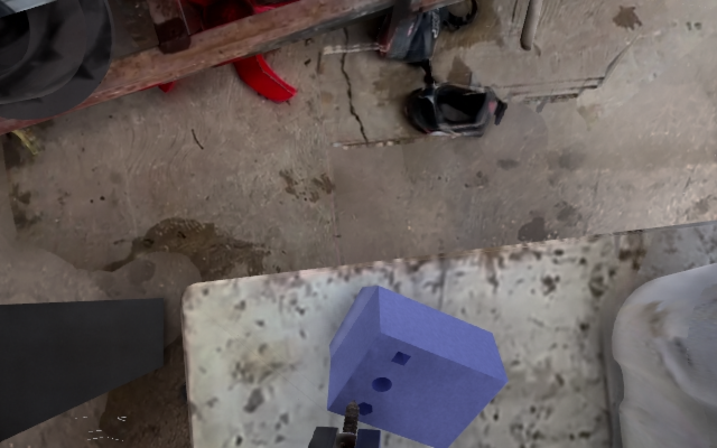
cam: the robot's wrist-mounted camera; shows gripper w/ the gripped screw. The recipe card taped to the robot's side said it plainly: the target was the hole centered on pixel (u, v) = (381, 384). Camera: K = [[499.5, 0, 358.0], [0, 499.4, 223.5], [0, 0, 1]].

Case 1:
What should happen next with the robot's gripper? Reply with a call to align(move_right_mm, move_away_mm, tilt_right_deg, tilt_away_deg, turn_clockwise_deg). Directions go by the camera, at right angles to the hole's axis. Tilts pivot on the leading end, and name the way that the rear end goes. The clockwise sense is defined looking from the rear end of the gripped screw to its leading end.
align(8.9, -3.7, 6, -4, 0)
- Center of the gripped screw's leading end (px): (353, 400)
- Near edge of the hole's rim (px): (381, 377)
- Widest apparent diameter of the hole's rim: 20 px
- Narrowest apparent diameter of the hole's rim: 14 px
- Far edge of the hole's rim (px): (381, 392)
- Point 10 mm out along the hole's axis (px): (382, 410)
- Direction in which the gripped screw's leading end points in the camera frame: [0.12, -0.55, 0.83]
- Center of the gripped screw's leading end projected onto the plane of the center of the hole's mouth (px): (353, 393)
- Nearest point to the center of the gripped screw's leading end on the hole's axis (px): (382, 392)
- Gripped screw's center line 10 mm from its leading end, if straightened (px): (353, 427)
